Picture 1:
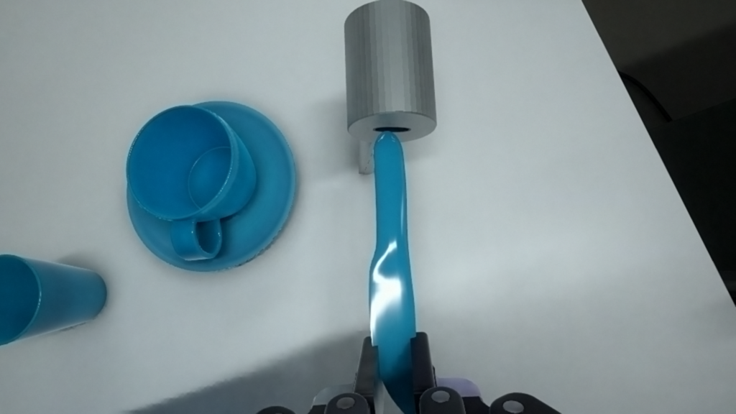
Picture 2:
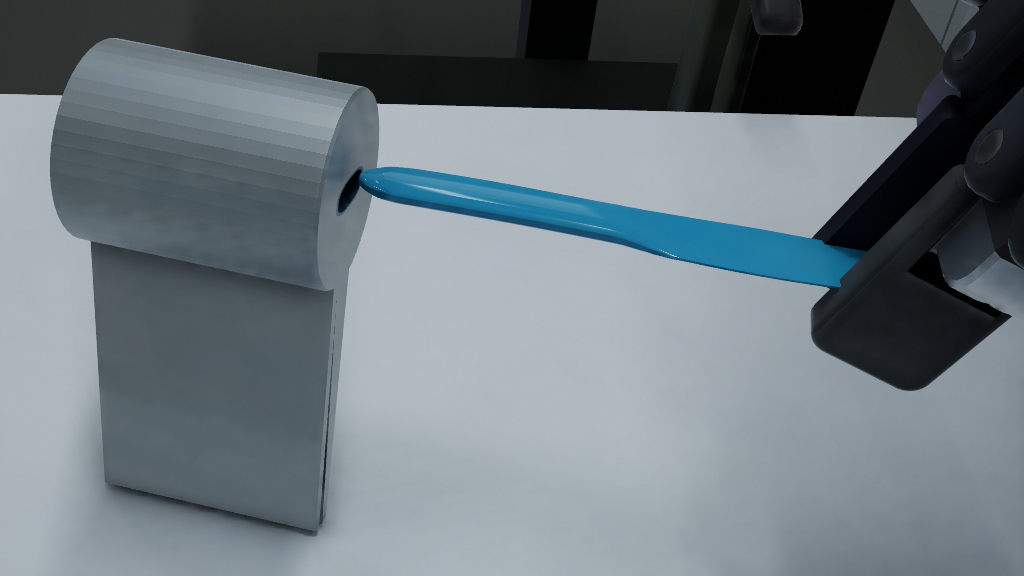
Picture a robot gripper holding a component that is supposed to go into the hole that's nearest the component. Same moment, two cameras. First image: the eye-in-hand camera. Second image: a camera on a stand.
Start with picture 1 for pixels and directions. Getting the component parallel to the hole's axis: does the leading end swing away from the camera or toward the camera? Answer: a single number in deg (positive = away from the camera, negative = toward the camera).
-2
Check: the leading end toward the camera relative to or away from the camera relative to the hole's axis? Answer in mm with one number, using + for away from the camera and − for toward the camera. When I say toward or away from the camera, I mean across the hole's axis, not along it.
-4.8
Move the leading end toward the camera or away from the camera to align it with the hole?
away
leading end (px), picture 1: (387, 131)
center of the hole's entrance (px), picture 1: (392, 129)
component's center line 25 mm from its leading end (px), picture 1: (390, 193)
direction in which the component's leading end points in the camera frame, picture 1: [-0.04, -0.98, 0.20]
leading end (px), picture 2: (361, 177)
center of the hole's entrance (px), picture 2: (350, 190)
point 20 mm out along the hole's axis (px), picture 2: (461, 213)
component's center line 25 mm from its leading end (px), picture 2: (504, 203)
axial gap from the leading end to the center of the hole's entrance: 2.5 mm
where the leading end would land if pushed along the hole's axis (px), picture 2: (347, 174)
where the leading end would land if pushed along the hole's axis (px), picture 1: (386, 125)
